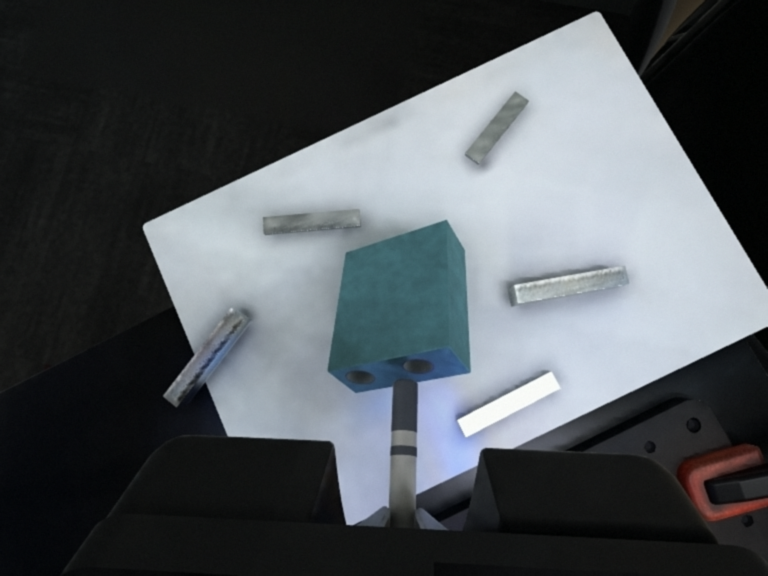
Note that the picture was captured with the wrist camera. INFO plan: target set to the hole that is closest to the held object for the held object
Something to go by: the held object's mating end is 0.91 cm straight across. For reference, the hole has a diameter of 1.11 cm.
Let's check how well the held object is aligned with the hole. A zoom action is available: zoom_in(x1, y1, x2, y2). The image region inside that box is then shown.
zoom_in(350, 330, 490, 470)
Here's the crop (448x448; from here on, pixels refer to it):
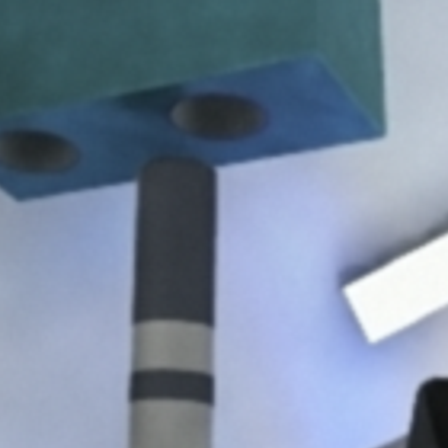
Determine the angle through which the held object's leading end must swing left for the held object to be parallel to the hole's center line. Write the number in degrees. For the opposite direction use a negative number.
-1
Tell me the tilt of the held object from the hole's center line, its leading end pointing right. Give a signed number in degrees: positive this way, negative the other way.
-1
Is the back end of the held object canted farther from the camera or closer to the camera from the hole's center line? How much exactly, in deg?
10 degrees farther
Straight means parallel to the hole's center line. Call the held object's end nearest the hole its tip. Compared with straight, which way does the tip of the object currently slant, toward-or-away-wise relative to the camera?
Toward the camera
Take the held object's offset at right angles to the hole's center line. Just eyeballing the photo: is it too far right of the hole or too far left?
It's too far left.
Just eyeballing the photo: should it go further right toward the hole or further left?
It should go further right.
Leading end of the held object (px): (177, 166)
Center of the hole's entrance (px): (218, 117)
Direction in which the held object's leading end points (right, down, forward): [0.05, -0.89, 0.46]
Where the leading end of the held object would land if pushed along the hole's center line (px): (179, 114)
